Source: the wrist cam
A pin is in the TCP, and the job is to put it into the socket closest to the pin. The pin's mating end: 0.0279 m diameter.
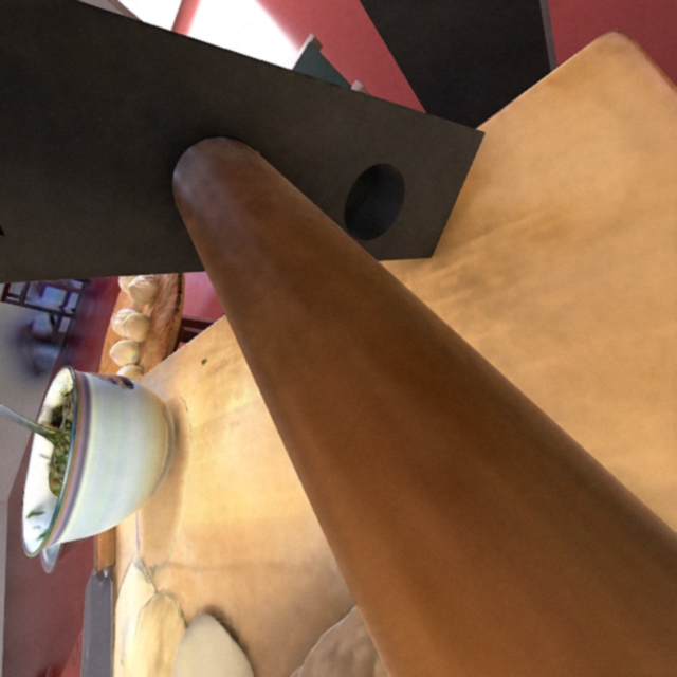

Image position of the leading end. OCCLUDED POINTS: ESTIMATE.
[225, 191]

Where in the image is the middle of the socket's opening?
[227, 194]

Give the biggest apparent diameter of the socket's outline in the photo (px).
109 px

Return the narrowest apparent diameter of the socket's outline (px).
100 px

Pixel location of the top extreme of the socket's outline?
[213, 135]

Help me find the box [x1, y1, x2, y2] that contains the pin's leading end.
[172, 135, 271, 236]

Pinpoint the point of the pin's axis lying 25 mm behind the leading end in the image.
[254, 230]

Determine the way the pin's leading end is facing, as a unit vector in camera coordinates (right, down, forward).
[-0.49, -0.65, 0.58]

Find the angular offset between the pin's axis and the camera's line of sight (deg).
24°

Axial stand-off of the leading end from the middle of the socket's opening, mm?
3.3 mm

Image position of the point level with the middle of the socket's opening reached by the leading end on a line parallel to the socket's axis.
[221, 187]

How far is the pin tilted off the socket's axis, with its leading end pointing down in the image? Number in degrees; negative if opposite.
-3

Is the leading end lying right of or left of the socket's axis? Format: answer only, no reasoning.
left

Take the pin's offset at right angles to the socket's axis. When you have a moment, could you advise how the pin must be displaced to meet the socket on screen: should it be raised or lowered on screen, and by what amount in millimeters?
Lowered, 2.1 mm

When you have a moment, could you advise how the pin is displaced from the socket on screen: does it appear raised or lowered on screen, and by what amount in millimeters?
Raised, 2.1 mm

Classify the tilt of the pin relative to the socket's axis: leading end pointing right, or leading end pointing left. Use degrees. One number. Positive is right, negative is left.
+3

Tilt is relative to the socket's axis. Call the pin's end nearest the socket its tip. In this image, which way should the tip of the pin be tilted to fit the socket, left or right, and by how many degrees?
Left, 3 degrees

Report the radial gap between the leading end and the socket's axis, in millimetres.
2.5 mm
